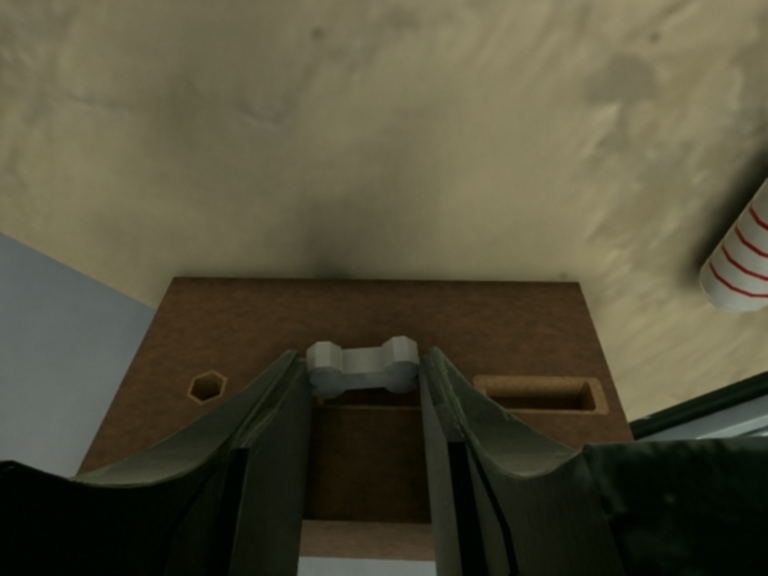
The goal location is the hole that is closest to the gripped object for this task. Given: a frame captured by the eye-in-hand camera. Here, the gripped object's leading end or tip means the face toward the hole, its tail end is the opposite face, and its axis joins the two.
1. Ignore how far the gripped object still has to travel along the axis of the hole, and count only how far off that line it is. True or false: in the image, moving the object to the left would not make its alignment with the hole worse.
False
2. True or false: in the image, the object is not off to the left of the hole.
False
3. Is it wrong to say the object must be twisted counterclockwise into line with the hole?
Yes
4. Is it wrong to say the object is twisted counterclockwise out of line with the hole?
No
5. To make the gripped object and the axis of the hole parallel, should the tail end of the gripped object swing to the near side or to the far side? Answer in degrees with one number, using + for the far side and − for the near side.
4
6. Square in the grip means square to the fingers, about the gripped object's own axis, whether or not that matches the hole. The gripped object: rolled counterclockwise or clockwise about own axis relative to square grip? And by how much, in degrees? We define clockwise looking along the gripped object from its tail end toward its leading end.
2 degrees counterclockwise
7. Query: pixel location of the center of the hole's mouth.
[370, 390]
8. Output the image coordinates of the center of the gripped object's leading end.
[364, 382]
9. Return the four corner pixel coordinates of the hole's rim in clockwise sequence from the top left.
[321, 375], [422, 377], [423, 406], [316, 404]
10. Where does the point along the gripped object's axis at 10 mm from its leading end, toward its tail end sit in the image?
[363, 365]
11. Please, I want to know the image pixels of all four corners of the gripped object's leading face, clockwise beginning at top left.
[317, 372], [409, 365], [413, 393], [316, 401]
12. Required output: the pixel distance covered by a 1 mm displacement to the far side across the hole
2.7
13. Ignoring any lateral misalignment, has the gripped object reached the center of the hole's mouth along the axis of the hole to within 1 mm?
no
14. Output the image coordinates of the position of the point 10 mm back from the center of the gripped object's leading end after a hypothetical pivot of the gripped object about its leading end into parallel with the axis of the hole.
[363, 363]
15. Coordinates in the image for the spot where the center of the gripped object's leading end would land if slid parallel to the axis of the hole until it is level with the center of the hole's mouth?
[365, 392]
